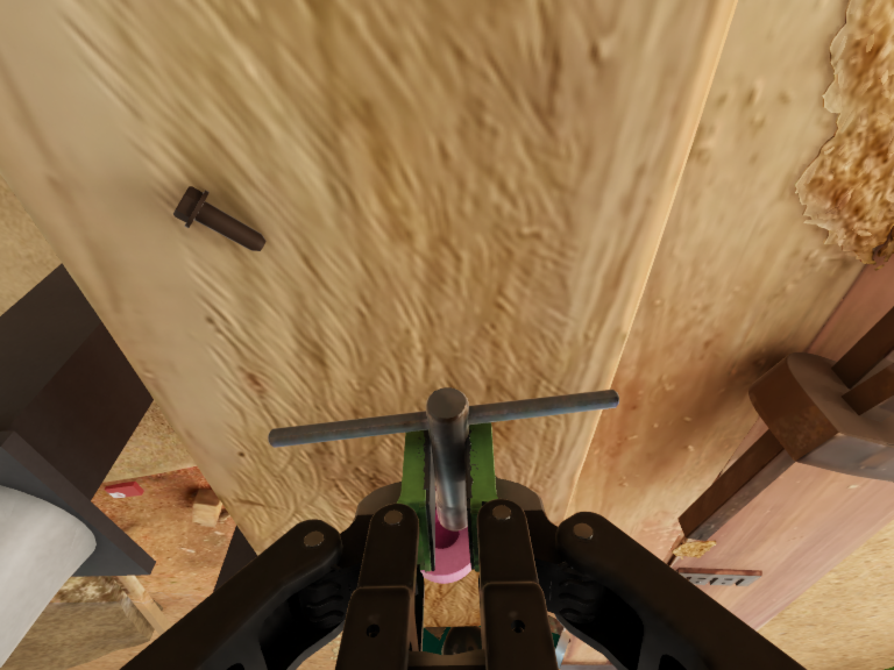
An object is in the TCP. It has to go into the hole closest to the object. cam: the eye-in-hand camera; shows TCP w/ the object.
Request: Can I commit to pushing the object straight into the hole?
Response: Not yet. Tilt the object's rear end 12° down in the image, pivoting on its leading end. Move the object 5.7 mm left and 4.9 mm down in the image. Then guide it straight in.
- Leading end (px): (455, 514)
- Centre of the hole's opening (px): (441, 528)
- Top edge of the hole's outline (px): (441, 508)
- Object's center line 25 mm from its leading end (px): (453, 485)
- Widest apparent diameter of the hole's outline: 40 px
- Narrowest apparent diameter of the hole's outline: 37 px
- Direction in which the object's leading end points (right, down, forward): [0.05, 0.71, 0.71]
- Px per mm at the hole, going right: 2.4
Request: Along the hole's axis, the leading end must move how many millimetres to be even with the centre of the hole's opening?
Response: Can't tell exactly from nearly end-on: probably 0 to 15 mm. A side view would help.
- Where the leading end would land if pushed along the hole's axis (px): (455, 515)
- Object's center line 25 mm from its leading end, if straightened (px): (454, 499)
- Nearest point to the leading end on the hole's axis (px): (441, 527)
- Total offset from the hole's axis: 7.5 mm
